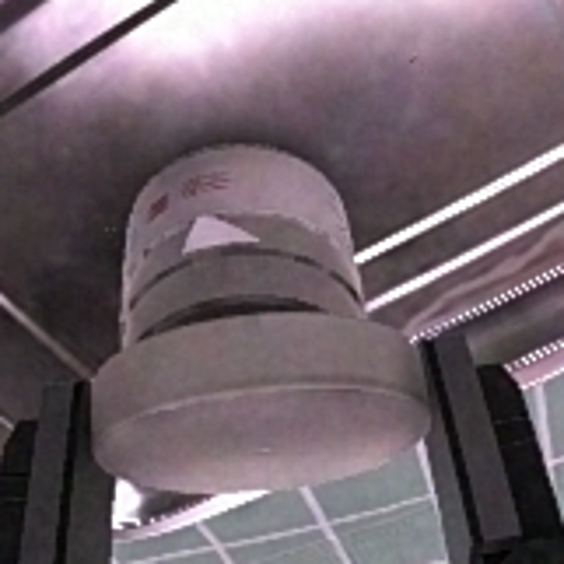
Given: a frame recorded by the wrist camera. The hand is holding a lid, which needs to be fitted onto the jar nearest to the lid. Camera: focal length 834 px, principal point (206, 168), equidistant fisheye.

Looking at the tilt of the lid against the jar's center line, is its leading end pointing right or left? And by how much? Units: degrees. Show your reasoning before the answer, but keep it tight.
Leading end at (257, 385)
10 mm back along its center line: (263, 443)
If it were straight, that would be at (261, 434)
The difference has a component of 1.6 px right
At about 6.46 px/mm, that's 1.6 / 6.46 = 0.2 mm
Its rear end leans asin(0.2 / 10) = 1° that way, so its leading end points left
Answer: left, 1°
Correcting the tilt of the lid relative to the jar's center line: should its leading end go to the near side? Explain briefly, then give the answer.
Leading end at (257, 385)
10 mm back along its center line: (263, 443)
If it were straight, that would be at (261, 434)
The difference has a component of 12.2 px to the far side
At about 3.78 px/mm, that's 12.2 / 3.78 = 3.2 mm
Its rear end leans asin(3.2 / 10) = 19° that way, so its leading end points to the near side
Answer: no
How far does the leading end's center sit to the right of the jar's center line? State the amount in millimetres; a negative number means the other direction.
+1.8
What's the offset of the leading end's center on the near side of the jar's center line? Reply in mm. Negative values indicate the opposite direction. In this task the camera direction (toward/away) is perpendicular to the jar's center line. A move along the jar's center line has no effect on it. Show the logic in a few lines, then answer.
Leading end at (257, 385), jar at (247, 385)
Gap along the axis ≈ 11.0 mm
Pushed straight on, it lands at (253, 336)
Its miss has a component of 48.5 px to the near side
Scale that way ≈ 3.75 px/mm
Offset = 48.5 / 3.75 = 12.9 mm
Answer: +12.9
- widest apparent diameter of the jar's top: 251 px
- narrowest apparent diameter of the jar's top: 162 px
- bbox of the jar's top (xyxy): [120, 294, 371, 458]
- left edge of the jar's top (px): (120, 392)
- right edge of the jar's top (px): (373, 375)
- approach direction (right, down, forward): [-0.01, -0.57, 0.82]
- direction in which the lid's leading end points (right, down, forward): [-0.06, -0.80, 0.59]
